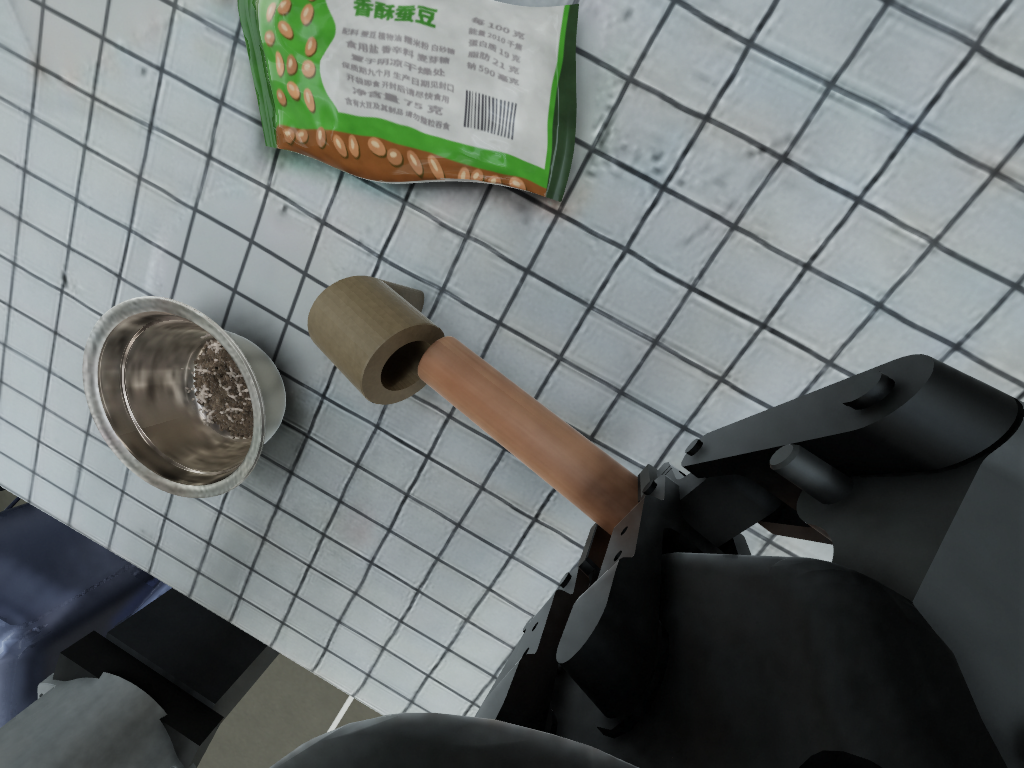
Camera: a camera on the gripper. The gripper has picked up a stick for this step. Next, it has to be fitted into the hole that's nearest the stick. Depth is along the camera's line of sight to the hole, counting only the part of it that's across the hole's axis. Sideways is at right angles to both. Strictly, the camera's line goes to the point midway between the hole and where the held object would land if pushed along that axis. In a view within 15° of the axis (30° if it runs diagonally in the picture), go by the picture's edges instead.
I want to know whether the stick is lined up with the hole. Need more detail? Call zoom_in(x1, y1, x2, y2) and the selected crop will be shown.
zoom_in(310, 210, 610, 510)
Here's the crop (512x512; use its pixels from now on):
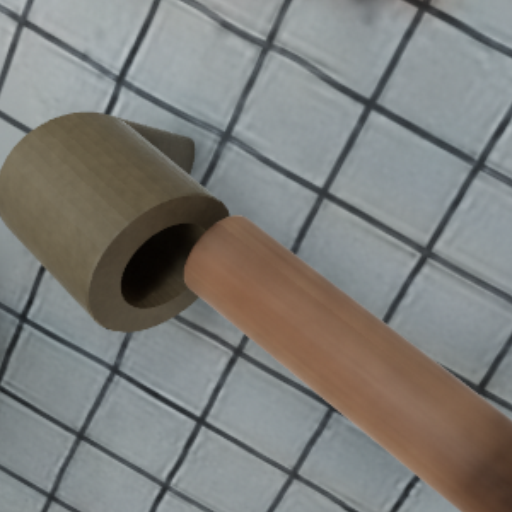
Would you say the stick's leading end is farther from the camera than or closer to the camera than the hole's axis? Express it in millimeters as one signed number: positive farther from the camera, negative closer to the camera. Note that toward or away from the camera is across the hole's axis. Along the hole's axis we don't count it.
4.0
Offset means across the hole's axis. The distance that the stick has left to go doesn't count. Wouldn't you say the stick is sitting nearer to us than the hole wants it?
No
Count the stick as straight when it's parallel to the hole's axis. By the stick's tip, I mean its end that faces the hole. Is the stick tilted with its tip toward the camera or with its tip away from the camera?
It's tilted 8° with its tip toward the camera.
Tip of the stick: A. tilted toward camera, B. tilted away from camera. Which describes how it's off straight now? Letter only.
A
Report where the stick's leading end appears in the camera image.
[214, 249]
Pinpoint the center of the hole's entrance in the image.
[168, 267]
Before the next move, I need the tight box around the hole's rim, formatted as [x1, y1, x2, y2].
[120, 223, 210, 308]
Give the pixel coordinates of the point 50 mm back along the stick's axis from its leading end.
[348, 356]
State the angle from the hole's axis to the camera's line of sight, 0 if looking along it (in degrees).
55°
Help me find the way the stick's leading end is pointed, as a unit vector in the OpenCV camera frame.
[-0.78, -0.60, 0.19]
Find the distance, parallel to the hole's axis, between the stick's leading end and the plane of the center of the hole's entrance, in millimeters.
4.4 mm
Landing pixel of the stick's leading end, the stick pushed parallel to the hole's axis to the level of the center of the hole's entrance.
[204, 241]
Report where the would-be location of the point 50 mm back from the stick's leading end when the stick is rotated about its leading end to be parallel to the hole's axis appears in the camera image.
[339, 359]
